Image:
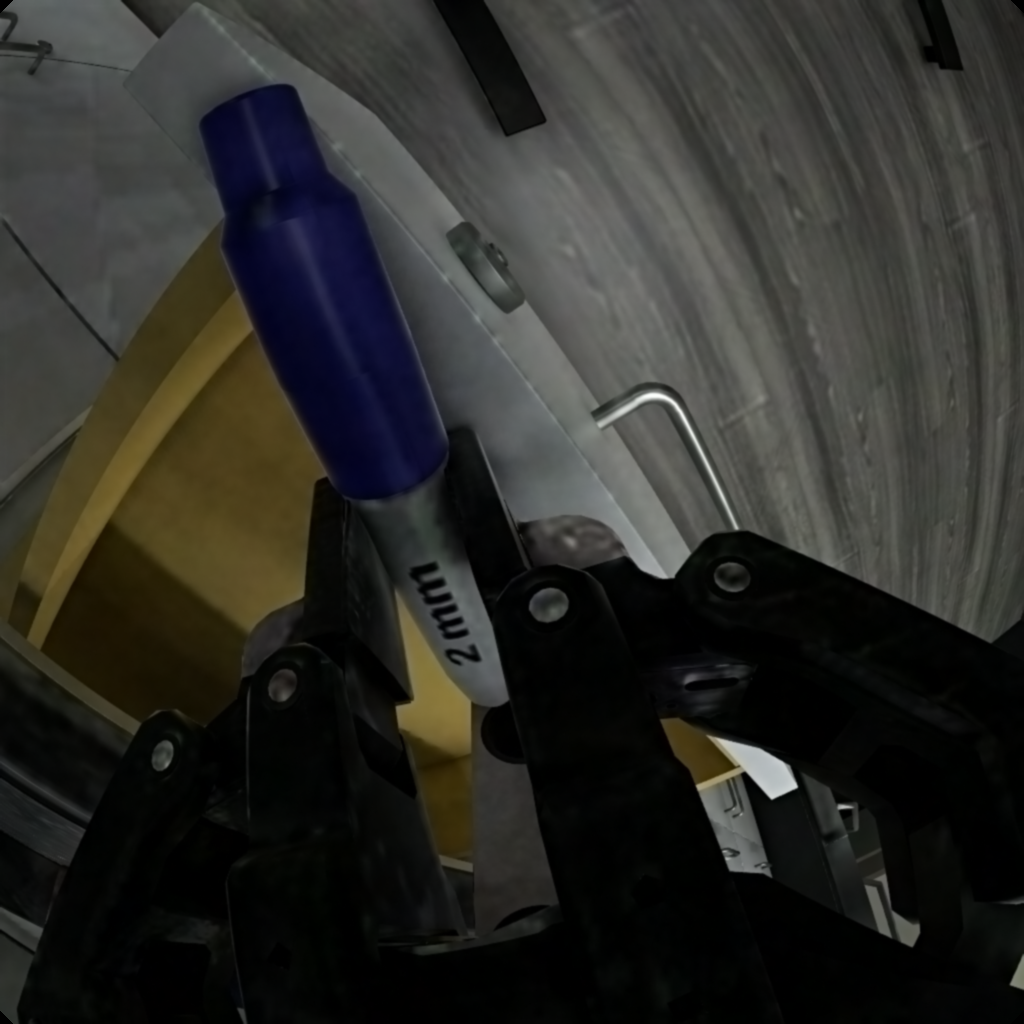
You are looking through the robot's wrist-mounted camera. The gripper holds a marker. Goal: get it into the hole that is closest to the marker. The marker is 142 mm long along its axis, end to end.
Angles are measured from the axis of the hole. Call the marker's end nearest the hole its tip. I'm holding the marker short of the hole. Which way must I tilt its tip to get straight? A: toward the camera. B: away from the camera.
A
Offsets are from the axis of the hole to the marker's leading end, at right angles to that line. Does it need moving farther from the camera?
No.
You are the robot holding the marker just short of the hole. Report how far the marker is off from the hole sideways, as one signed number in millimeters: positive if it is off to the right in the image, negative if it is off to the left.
-3.5 mm
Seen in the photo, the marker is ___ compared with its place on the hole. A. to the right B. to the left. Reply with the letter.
B
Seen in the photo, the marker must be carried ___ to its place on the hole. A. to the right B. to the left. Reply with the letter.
A
